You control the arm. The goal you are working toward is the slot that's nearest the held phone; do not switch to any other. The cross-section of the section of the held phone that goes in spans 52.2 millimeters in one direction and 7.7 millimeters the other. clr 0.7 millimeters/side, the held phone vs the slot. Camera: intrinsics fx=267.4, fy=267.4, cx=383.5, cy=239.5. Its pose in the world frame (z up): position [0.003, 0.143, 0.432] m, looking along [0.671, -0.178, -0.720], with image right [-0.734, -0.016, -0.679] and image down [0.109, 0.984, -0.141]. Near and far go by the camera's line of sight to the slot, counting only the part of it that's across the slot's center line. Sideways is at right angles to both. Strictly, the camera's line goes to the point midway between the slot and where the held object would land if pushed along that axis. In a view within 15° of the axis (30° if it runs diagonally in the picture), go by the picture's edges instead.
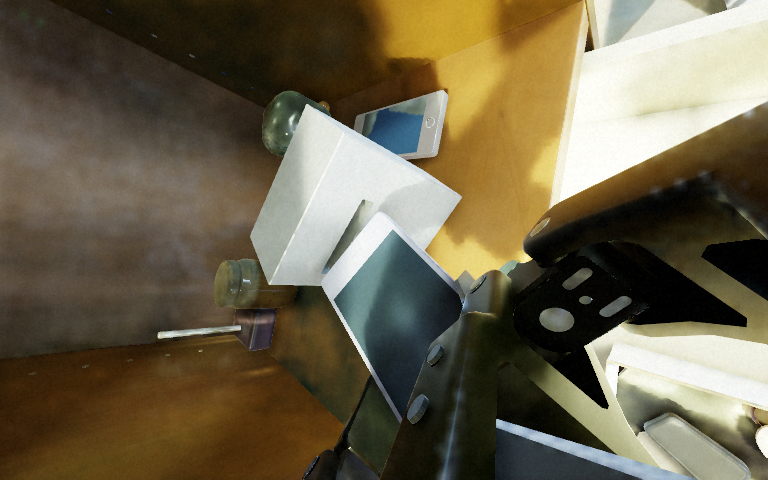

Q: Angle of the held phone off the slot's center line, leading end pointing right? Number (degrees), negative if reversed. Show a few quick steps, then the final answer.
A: Leading end at (352, 247)
50 mm back along its center line: (406, 316)
If it were straight, that would be at (405, 317)
The difference has a component of 0.8 px right
At about 2.34 px/mm, that's 0.8 / 2.34 = 0.3 mm
Its tail end leans asin(0.3 / 50) = 0° that way
Final answer: 0
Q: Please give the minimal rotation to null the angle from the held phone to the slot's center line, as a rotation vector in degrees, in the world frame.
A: [0, 0, -1]
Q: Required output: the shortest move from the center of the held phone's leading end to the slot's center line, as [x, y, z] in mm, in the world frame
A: [1.5, 1.6, -3.9]
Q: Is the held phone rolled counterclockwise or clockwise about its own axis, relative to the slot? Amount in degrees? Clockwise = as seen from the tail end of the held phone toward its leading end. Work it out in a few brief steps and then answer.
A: Across its leading end, its midline runs from (324, 281) to (382, 212)
Matched to the slot, that would run from (332, 282) to (375, 208)
So it's rolled about 13° clockwise
Final answer: clockwise, 13 deg
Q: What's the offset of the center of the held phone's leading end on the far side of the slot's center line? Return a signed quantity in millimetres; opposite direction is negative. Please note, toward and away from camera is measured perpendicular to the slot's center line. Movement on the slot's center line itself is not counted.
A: -4.5
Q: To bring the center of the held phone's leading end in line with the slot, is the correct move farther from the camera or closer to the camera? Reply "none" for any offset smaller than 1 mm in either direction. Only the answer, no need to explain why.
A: farther
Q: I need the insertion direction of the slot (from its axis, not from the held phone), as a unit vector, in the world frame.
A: [0.74, -0.67, 0.00]
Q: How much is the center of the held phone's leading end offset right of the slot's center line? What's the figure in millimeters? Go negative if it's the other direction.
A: -0.2
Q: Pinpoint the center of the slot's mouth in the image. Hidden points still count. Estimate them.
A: (346, 239)
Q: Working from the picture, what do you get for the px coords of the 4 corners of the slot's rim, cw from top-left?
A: (362, 198), (374, 202), (332, 274), (320, 273)
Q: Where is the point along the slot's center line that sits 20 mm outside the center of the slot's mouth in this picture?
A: (363, 260)
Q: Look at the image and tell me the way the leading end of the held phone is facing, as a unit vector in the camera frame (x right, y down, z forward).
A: [-0.53, -0.57, 0.62]
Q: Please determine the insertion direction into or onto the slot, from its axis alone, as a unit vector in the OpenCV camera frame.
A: [-0.53, -0.58, 0.62]
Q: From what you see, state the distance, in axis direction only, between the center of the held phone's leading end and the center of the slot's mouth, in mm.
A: 11.9 mm
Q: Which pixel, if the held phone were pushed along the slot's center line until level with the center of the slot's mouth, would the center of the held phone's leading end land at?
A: (343, 235)
